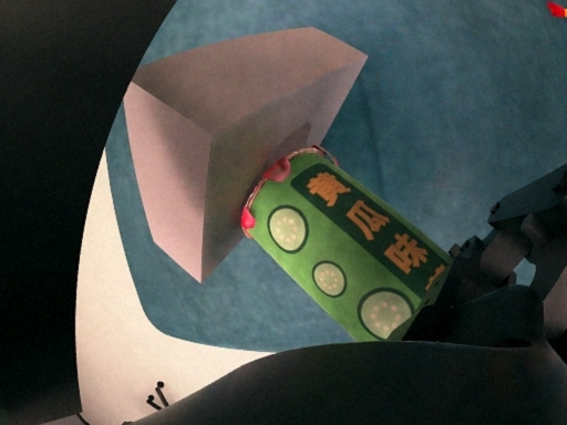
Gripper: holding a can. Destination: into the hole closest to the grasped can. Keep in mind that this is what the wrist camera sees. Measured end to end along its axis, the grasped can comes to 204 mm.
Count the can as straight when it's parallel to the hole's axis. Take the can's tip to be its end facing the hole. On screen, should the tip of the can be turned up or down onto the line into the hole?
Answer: down
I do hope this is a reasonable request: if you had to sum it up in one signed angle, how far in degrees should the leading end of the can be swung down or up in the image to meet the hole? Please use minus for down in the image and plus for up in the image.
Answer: -4°
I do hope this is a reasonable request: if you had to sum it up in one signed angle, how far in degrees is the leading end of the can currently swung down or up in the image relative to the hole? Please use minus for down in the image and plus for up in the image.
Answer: +4°
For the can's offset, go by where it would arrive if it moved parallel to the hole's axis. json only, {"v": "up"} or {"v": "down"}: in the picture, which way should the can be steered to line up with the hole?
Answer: {"v": "up"}
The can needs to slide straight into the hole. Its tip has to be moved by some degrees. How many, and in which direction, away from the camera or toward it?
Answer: 20 degrees, toward the camera.
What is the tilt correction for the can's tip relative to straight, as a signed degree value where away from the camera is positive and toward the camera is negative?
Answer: -20°
